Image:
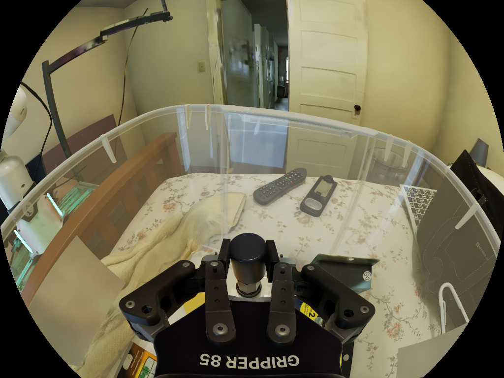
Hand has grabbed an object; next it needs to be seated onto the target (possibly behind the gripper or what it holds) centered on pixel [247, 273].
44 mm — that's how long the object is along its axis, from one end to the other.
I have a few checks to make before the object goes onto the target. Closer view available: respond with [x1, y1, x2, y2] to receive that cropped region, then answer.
[210, 210, 310, 310]
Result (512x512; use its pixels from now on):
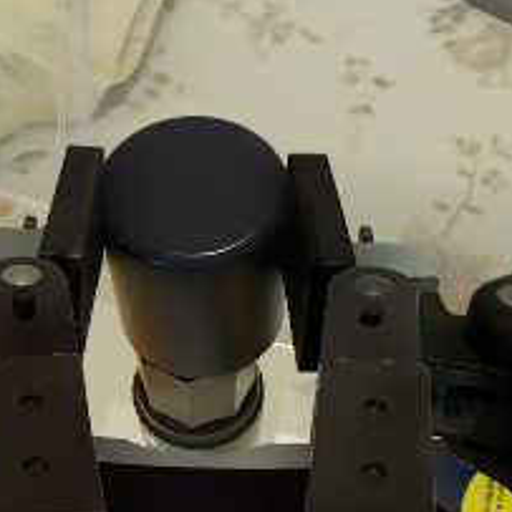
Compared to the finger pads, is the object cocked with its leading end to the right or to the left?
Right
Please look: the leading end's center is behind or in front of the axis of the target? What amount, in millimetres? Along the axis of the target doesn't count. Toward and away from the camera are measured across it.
2 mm in front
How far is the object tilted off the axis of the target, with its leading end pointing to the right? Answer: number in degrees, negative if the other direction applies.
0
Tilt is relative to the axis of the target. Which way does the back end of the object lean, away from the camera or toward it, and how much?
Away from the camera, 4 degrees.
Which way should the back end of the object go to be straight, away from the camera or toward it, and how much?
Toward the camera, 4 degrees.
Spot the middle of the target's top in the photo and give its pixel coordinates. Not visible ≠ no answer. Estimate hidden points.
(192, 323)
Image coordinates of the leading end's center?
(201, 306)
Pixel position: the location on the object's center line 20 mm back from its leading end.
(197, 256)
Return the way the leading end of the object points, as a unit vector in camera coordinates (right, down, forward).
[0.03, 0.82, 0.56]
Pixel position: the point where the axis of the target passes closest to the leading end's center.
(190, 299)
